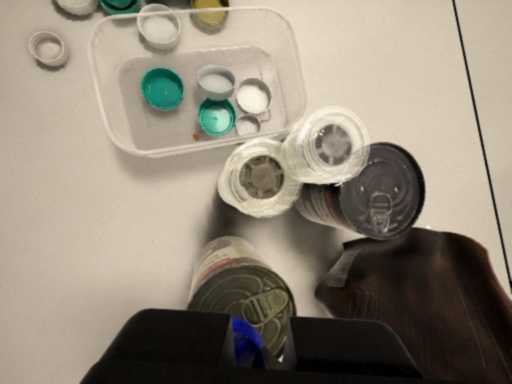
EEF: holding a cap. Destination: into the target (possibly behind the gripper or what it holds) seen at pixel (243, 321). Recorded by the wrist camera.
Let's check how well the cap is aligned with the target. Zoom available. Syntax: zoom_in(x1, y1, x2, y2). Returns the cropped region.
zoom_in(100, 94, 390, 384)
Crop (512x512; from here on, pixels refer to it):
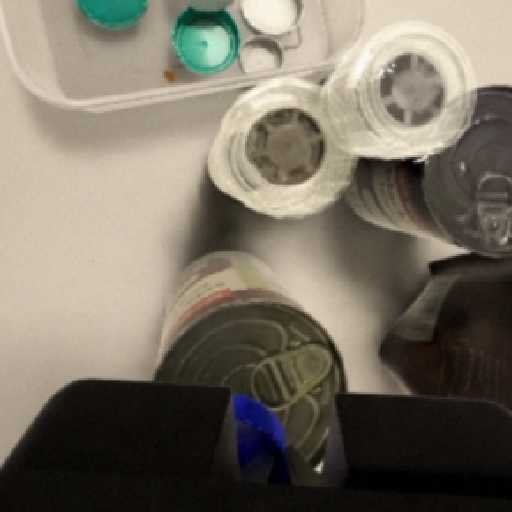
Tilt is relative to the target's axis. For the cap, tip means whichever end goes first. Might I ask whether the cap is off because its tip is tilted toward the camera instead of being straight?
Yes
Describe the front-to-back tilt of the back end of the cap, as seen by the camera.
Leaning away from the camera
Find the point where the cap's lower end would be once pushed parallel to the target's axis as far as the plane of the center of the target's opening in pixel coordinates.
[226, 424]
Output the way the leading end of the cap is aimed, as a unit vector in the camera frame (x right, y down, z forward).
[0.03, -0.19, 0.98]
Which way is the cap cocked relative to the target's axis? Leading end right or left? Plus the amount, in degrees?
Right, 15°
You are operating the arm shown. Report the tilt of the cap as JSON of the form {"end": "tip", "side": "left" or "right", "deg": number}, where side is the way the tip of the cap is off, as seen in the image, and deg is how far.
{"end": "tip", "side": "right", "deg": 15}
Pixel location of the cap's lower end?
[229, 442]
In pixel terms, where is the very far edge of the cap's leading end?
[242, 490]
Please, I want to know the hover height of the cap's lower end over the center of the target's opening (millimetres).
9.9 mm
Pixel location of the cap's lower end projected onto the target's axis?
[256, 417]
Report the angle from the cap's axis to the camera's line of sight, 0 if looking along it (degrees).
45°
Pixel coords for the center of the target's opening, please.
[252, 401]
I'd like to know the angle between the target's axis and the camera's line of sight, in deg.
30°
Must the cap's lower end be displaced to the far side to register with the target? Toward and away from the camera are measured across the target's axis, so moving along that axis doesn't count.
No
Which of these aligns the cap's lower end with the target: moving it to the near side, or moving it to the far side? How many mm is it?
Near side, 5.3 mm
